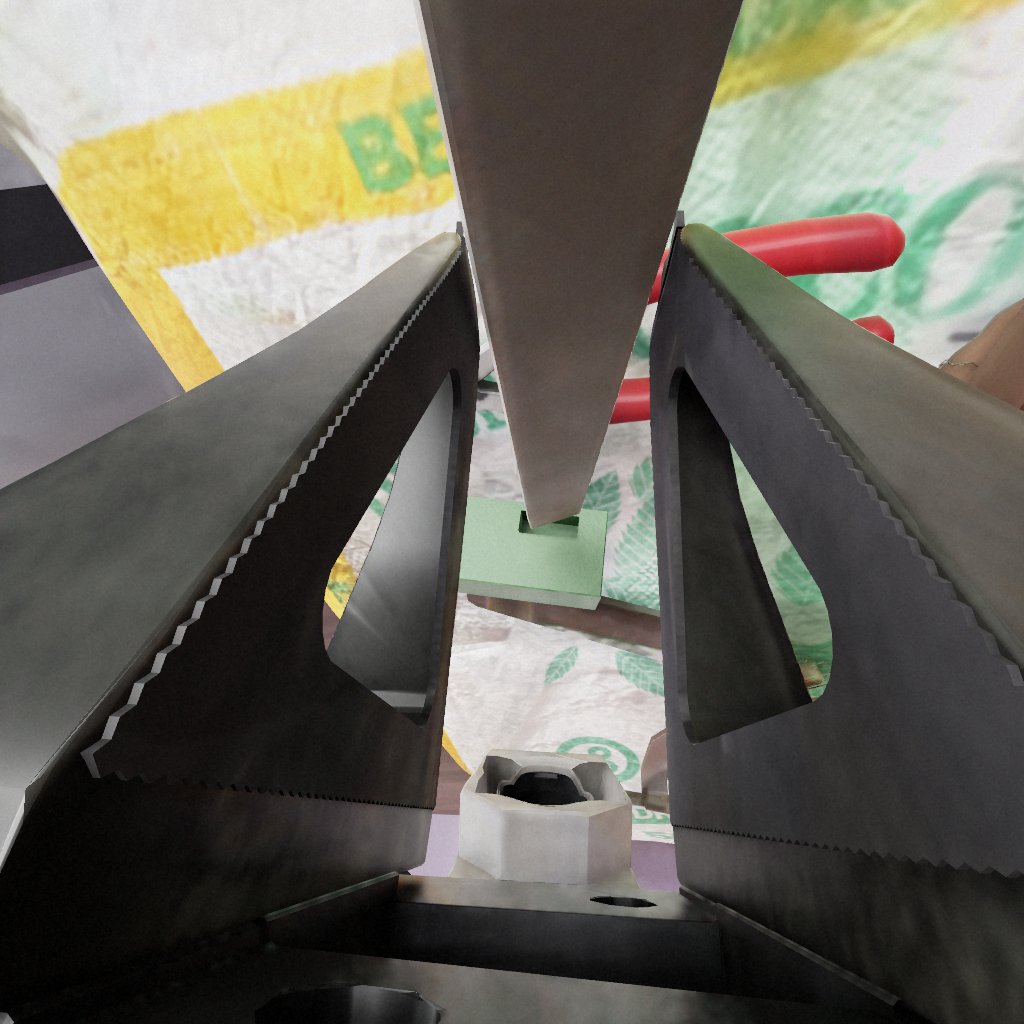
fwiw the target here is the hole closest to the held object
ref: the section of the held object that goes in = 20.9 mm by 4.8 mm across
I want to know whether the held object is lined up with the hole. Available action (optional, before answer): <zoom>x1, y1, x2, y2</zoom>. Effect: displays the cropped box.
<zoom>430, 370, 670, 610</zoom>
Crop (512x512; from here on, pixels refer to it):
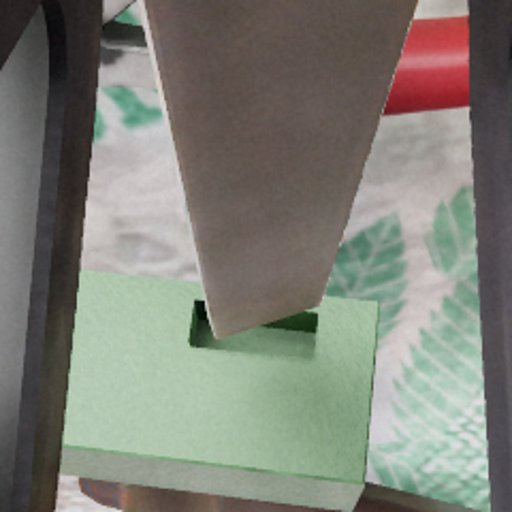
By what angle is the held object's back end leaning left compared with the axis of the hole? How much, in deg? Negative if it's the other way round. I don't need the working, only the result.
+0.1
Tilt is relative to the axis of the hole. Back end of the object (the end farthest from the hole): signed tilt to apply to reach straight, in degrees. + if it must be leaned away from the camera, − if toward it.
7.1°
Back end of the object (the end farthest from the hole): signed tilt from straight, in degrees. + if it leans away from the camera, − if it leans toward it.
-7.1°
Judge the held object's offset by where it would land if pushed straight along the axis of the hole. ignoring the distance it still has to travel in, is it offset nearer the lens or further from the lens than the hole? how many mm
nearer the lens, 7.1 mm
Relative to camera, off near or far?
Near
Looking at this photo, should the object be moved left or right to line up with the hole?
It should be moved left.
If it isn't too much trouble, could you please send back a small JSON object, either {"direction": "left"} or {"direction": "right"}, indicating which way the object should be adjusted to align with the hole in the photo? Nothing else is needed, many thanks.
{"direction": "left"}
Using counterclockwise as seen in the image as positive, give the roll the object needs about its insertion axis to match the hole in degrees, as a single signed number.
-24.9
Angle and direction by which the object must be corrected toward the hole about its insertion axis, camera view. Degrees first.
24.9° clockwise
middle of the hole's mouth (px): (253,329)
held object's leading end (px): (265,311)
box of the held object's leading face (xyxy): [207, 282, 322, 340]
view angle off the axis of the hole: 18.5°
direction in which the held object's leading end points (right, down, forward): [0.07, 0.22, 0.97]
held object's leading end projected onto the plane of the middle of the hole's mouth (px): (263,361)
